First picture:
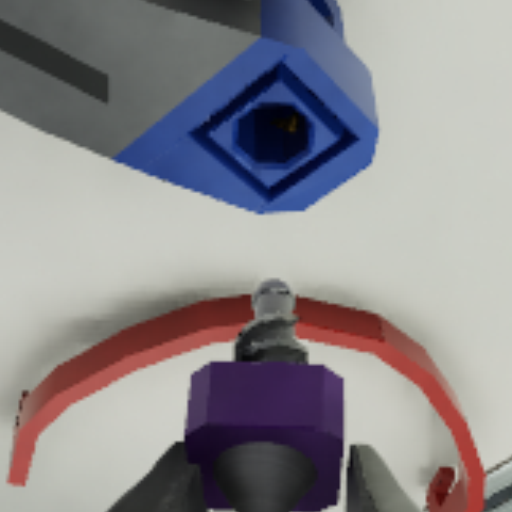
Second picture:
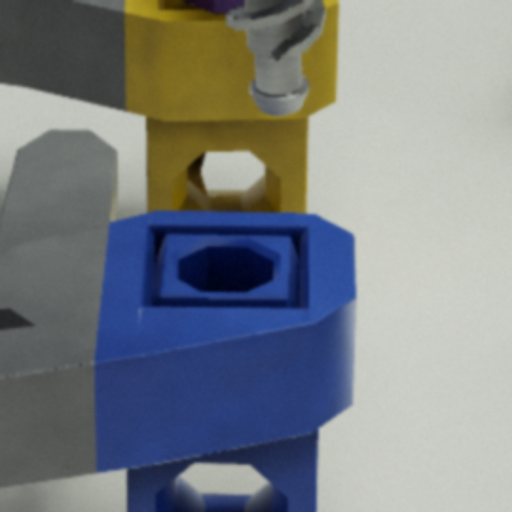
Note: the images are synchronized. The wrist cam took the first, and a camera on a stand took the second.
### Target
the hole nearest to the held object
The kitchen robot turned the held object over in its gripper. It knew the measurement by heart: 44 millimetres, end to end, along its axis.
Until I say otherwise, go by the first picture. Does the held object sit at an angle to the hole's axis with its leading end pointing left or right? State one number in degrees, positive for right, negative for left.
4
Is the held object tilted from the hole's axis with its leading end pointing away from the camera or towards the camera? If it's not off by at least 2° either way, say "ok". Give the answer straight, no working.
ok
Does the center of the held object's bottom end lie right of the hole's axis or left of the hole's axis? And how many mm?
1.1 mm left
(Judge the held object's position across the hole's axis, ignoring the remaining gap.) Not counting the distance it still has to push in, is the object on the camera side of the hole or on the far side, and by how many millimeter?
On the far side, 9.2 mm.
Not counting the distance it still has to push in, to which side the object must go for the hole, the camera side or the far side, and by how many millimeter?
To the camera side, 9.2 mm.
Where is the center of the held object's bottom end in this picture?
(274, 289)
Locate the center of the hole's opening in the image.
(273, 137)
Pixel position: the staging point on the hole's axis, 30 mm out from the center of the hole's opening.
(280, 269)
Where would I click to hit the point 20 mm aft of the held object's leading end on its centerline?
(268, 390)
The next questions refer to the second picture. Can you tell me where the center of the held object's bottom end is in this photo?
(280, 106)
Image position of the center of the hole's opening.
(225, 264)
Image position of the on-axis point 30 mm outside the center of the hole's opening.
(226, 44)
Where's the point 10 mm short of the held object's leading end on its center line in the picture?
(276, 30)
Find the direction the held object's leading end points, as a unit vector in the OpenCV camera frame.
[0.10, 0.81, 0.58]
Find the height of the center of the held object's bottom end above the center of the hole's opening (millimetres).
25.2
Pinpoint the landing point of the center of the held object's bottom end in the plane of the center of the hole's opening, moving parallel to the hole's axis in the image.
(277, 292)
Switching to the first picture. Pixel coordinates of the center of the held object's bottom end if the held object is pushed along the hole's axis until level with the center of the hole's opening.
(268, 181)
